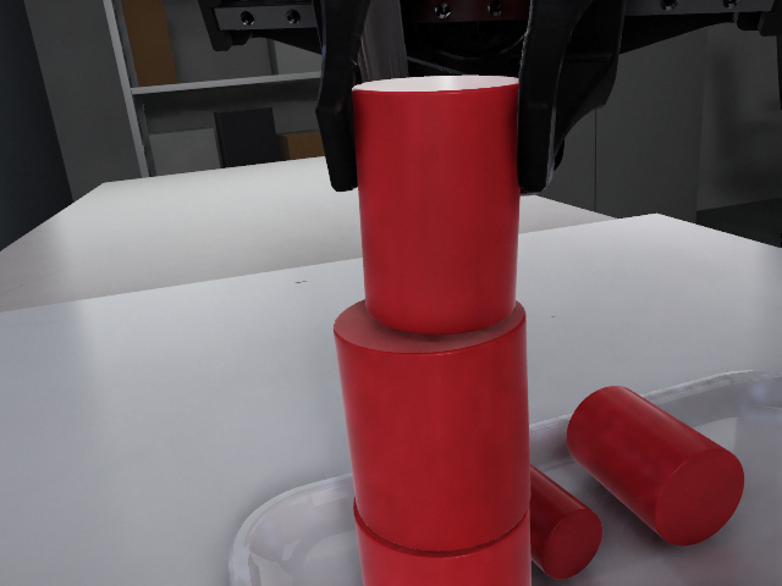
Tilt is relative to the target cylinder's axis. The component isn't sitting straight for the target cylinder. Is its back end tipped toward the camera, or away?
Toward
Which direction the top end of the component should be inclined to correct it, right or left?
It should be inclined to the left.
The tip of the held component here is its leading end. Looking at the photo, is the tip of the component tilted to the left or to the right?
To the left.
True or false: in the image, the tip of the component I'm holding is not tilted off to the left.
False
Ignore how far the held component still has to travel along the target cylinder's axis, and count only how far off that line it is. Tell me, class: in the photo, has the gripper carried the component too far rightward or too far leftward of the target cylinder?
It has carried it too far rightward.
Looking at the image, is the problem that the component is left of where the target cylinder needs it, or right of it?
It's right of it.
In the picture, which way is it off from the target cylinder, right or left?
right
